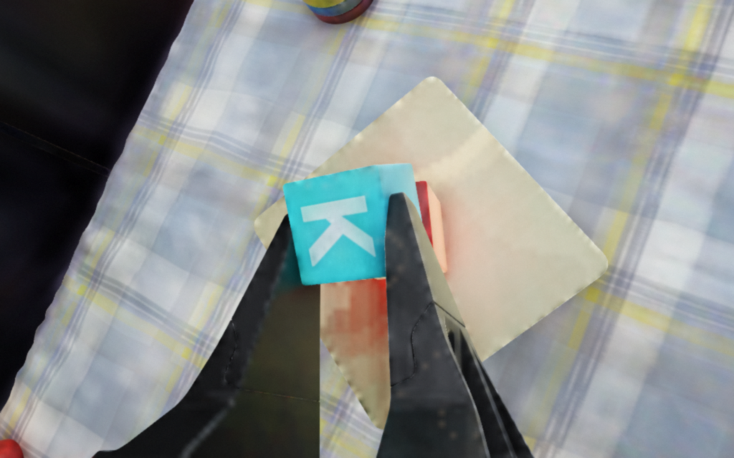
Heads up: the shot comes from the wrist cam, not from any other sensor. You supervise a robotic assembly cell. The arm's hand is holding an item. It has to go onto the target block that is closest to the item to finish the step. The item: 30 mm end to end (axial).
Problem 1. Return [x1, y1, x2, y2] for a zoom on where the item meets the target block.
[270, 110, 460, 300]
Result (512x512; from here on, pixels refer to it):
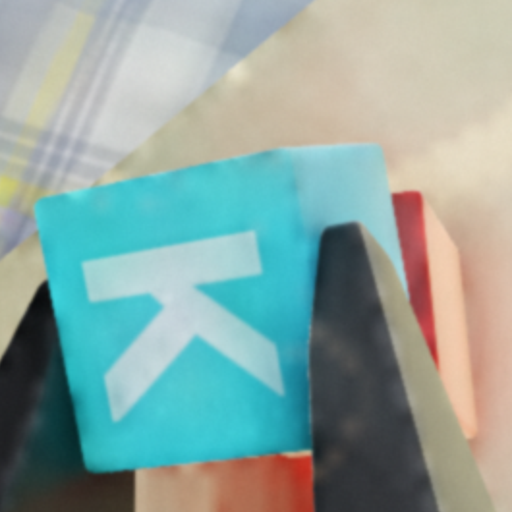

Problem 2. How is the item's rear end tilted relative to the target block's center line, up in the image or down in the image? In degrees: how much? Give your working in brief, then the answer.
Leading end at [291, 284]
30 mm back along its center line: [181, 319]
If it were straight, that would be at [204, 212]
The difference has a component of 99.5 px down in the image
At about 9.8 px/mm, that's 99.5 / 9.8 = 10.2 mm
Its rear end leans asin(10.2 / 30) = 20° that way, so its leading end points up in the image
So: 20° down

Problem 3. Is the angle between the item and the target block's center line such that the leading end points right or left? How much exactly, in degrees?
6° right

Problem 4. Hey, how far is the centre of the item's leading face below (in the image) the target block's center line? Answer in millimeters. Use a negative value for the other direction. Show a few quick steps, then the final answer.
Leading end at [291, 284], target block at [319, 311]
Gap along the axis ≈ 13.9 mm
Pushed straight on, it lands at [321, 308]
Its miss has a component of 2.0 px up in the image
Scale that way ≈ 7.48 px/mm
Offset = 2.0 / 7.48 = 0.3 mm
So: -0.3

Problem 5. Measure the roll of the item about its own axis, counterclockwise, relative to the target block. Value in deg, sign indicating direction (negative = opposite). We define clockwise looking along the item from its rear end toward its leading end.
0
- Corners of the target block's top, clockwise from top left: [205, 221], [420, 185], [443, 409], [219, 436]
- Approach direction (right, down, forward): [0.31, 0.21, 0.93]
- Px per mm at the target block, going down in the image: 7.5
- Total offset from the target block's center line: 0.4 mm
